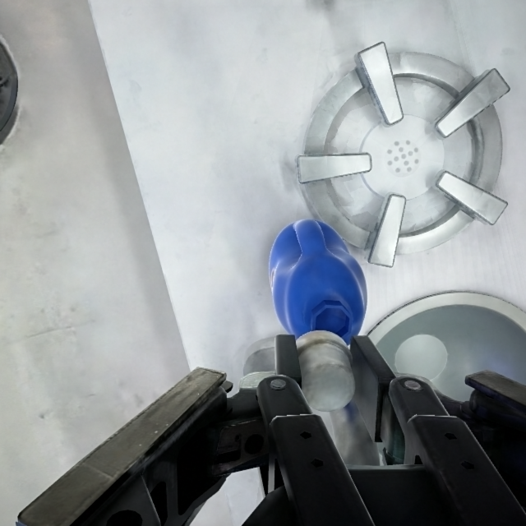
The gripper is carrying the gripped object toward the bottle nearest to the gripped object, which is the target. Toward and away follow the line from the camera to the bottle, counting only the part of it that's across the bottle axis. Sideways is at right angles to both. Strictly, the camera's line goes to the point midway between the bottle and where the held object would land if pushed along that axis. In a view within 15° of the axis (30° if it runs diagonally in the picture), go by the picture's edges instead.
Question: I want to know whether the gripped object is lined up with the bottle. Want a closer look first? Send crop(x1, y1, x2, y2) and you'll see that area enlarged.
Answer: crop(220, 250, 370, 400)
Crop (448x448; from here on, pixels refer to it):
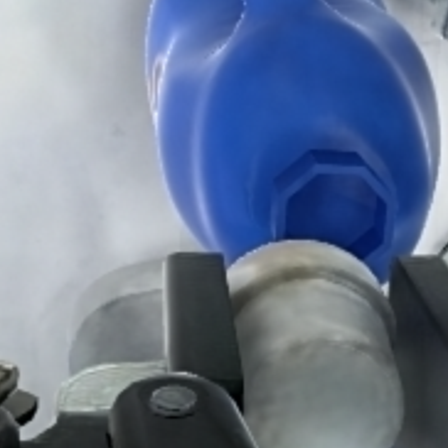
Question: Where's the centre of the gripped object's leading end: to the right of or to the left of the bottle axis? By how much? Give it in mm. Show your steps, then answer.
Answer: Leading end at (295, 324), bottle at (335, 221)
Gap along the axis ≈ 31.4 mm
Pushed straight on, it lands at (269, 238)
Its miss has a component of 68.1 px left
Scale that way ≈ 6.39 px/mm
Offset = 68.1 / 6.39 = 10.7 mm
Answer: 10.7 mm left
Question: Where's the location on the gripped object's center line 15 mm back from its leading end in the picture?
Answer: (312, 377)
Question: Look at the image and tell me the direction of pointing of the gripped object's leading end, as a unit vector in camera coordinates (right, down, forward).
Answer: [-0.01, -0.22, 0.98]
